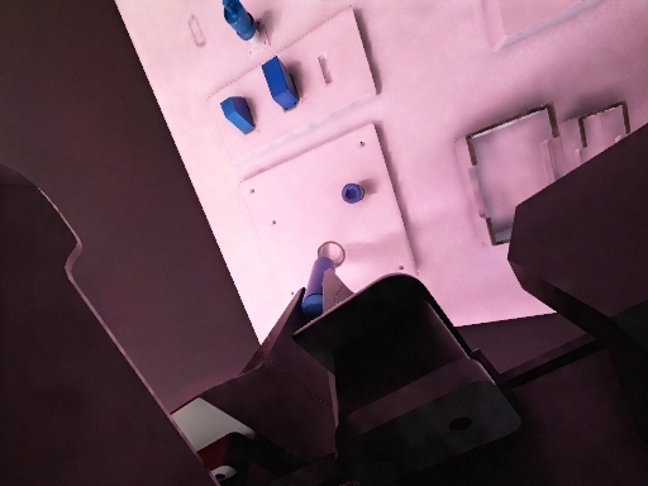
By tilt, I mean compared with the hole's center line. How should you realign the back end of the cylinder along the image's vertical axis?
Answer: Tilt it up
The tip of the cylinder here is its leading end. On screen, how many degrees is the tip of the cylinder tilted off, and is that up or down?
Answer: 3°, up
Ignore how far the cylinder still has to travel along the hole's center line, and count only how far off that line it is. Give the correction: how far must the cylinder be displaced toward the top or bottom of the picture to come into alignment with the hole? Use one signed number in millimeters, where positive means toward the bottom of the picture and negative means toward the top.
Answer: -2.7 mm
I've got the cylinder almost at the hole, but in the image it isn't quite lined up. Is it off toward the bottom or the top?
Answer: bottom
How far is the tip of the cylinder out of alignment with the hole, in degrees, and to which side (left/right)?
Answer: 12 degrees, left
